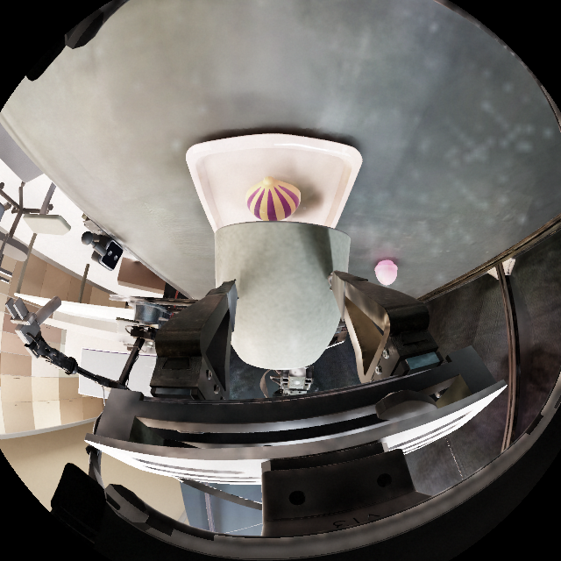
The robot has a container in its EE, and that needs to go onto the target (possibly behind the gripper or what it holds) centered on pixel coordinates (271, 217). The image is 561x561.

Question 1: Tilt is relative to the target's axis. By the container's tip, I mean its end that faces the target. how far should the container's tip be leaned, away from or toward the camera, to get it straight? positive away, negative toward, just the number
+19°
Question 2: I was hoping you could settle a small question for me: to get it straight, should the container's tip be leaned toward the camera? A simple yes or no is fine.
No
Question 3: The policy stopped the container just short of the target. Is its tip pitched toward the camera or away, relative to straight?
Its tip is pitched toward the camera.
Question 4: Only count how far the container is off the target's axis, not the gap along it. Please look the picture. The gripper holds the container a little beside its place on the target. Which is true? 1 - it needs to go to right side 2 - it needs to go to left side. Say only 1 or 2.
2
